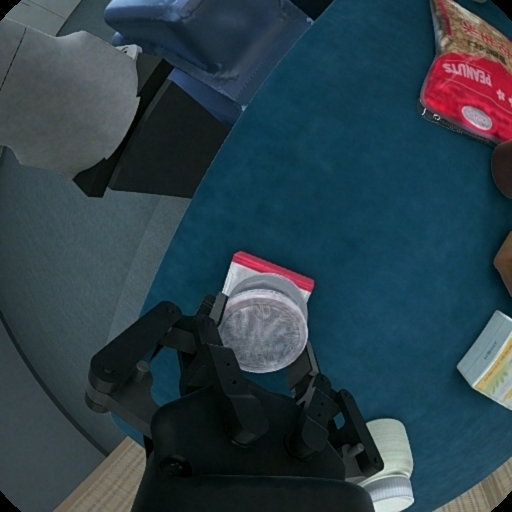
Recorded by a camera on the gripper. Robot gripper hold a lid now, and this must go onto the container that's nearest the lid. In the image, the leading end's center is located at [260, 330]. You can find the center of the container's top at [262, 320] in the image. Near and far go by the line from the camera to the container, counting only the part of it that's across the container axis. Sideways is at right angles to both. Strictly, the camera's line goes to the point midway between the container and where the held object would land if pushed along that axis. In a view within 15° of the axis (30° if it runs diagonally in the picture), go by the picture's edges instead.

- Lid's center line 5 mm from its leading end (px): [260, 334]
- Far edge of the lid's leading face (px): [242, 361]
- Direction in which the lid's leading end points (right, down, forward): [0.02, -0.26, 0.97]
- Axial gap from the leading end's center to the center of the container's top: 9 mm
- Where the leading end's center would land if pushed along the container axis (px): [263, 325]

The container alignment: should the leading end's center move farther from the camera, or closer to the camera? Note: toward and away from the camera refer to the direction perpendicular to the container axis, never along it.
Closer

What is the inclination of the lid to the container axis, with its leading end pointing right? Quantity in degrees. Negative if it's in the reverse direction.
-14.4

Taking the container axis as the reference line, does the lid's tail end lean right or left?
Right
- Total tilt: 14.4 deg
